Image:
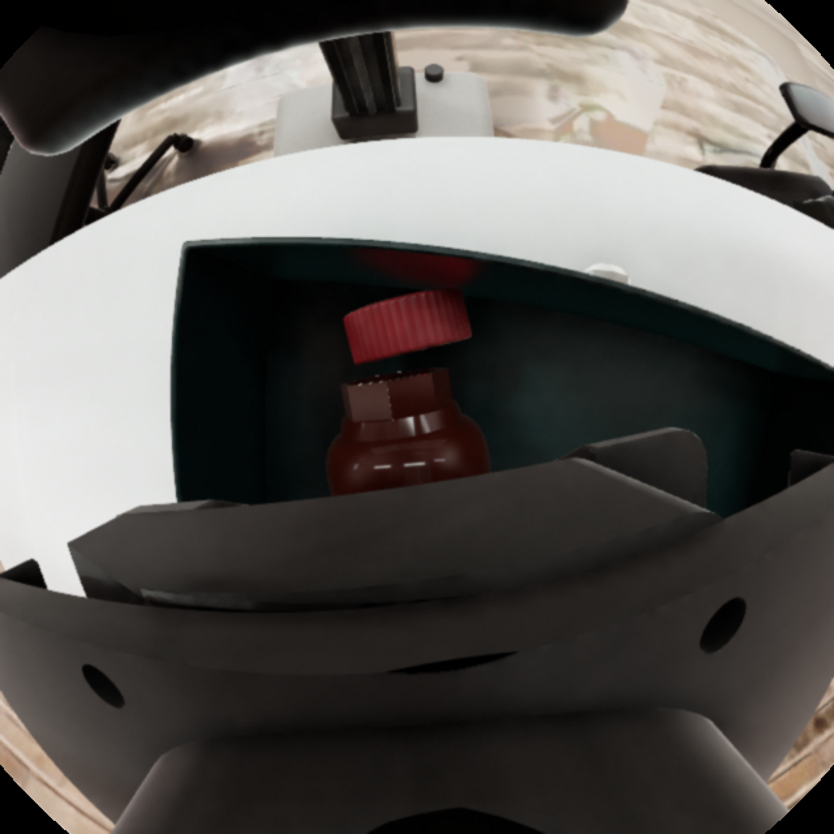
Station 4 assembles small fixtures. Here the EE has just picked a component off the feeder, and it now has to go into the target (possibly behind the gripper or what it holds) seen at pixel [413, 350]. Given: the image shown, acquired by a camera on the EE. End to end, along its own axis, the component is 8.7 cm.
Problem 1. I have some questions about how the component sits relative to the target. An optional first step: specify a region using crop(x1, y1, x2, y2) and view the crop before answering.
crop(240, 190, 520, 470)
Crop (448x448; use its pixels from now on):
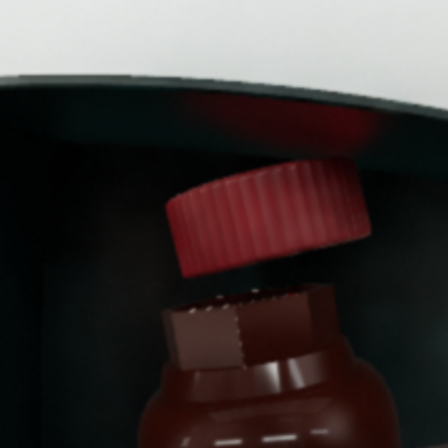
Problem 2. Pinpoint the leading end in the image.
[245, 296]
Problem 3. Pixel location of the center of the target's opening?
[277, 256]
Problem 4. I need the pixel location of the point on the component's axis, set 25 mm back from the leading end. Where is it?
[268, 440]
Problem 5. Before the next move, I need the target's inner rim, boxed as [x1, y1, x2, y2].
[195, 237, 360, 277]
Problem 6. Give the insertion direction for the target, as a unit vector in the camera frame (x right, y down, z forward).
[-0.23, -0.95, -0.19]
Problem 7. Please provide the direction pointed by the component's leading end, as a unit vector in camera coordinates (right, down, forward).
[-0.15, -0.97, -0.18]
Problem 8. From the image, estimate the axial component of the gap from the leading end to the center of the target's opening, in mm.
5 mm
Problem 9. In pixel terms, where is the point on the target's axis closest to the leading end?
[284, 283]
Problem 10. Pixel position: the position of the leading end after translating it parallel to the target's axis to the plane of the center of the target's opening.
[238, 267]
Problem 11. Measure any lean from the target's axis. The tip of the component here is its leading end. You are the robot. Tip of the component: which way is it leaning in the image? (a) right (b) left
a
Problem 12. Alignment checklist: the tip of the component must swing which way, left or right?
left
